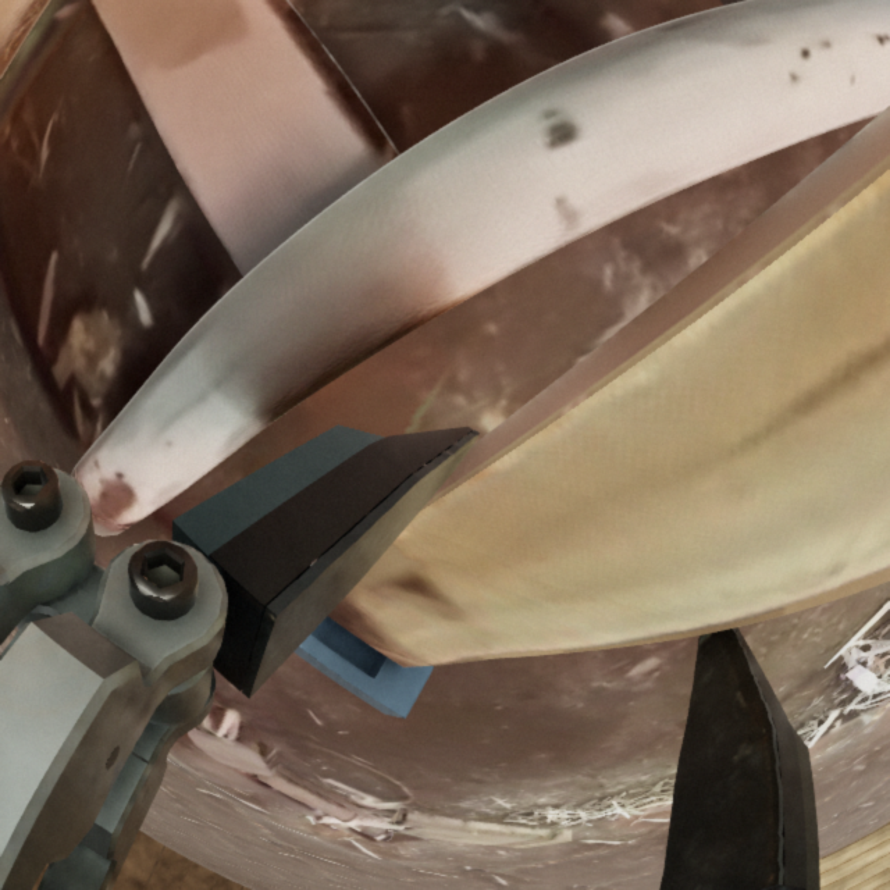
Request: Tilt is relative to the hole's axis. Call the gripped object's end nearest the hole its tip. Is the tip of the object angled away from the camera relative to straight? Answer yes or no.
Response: yes

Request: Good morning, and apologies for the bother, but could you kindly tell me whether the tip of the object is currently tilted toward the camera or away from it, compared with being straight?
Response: Away

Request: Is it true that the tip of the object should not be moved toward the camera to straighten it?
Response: No

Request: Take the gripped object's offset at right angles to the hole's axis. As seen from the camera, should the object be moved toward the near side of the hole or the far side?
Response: near
